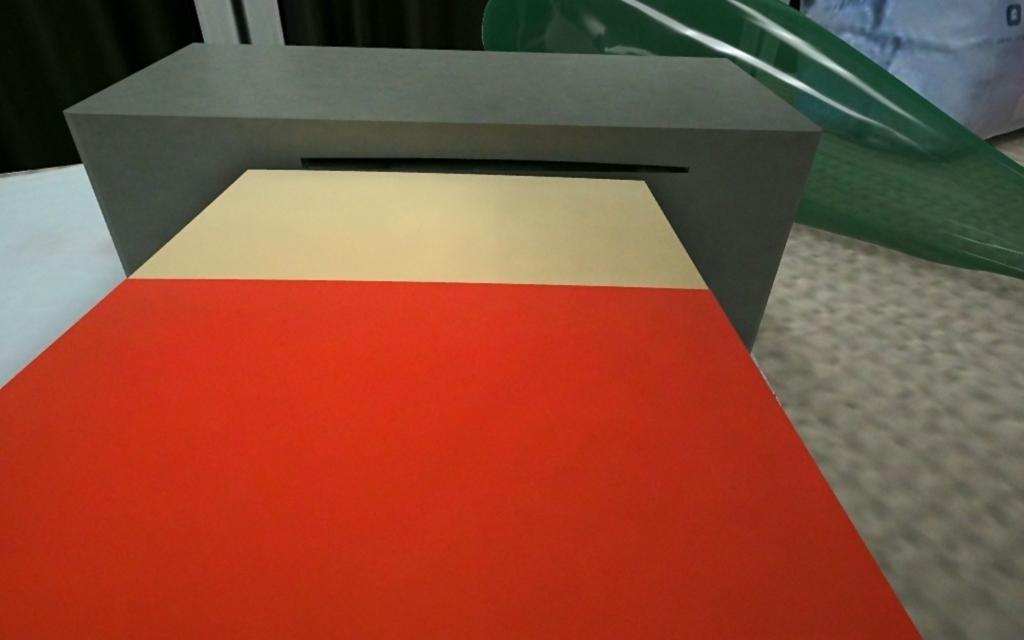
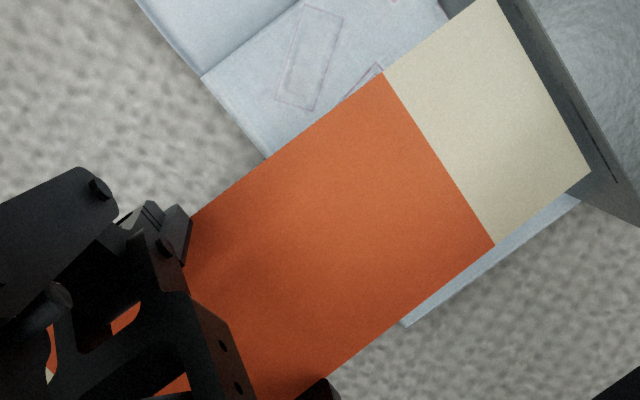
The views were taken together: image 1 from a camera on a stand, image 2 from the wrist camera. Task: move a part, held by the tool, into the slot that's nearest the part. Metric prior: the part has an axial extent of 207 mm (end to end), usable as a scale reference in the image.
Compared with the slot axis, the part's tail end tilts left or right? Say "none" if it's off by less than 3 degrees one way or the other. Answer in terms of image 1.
none

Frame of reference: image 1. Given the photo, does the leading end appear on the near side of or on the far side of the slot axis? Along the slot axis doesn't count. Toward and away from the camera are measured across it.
far side

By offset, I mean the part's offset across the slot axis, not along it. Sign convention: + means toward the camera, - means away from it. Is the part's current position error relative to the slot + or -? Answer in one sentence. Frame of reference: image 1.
The error is -.
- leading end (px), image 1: (447, 175)
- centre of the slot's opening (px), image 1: (497, 164)
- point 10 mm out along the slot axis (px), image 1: (497, 187)
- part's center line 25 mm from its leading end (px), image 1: (432, 233)
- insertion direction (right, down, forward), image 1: [-0.02, -0.58, 0.82]
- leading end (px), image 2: (543, 85)
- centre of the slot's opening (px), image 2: (569, 98)
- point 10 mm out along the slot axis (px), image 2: (543, 118)
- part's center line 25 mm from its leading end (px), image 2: (479, 134)
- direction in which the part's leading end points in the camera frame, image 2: [0.79, -0.61, 0.02]
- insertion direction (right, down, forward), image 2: [0.80, -0.60, -0.05]
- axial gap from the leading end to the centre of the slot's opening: 4.7 mm
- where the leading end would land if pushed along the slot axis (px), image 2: (556, 76)
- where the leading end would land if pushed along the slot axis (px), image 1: (449, 165)
